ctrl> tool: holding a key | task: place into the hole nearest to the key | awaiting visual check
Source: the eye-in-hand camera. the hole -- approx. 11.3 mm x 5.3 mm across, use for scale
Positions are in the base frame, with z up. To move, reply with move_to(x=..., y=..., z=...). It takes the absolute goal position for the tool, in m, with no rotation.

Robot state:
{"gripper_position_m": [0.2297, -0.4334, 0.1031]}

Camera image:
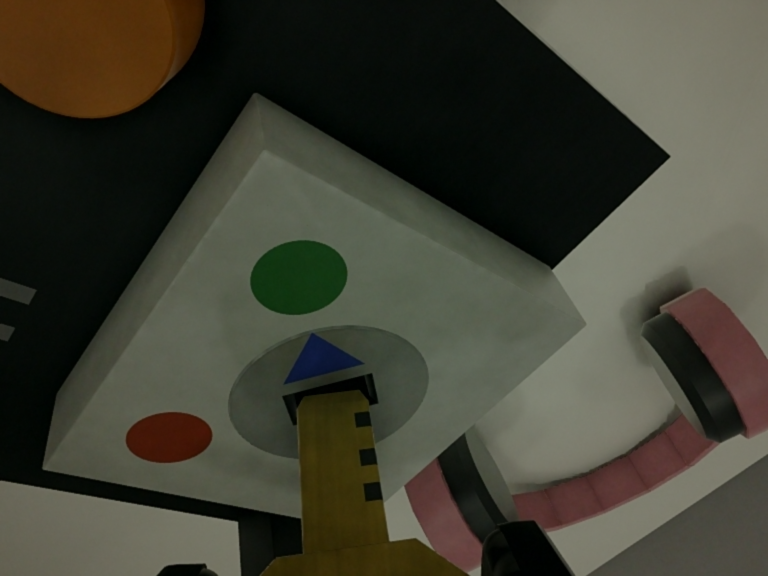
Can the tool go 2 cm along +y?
move_to(x=0.2297, y=-0.4134, z=0.1031)
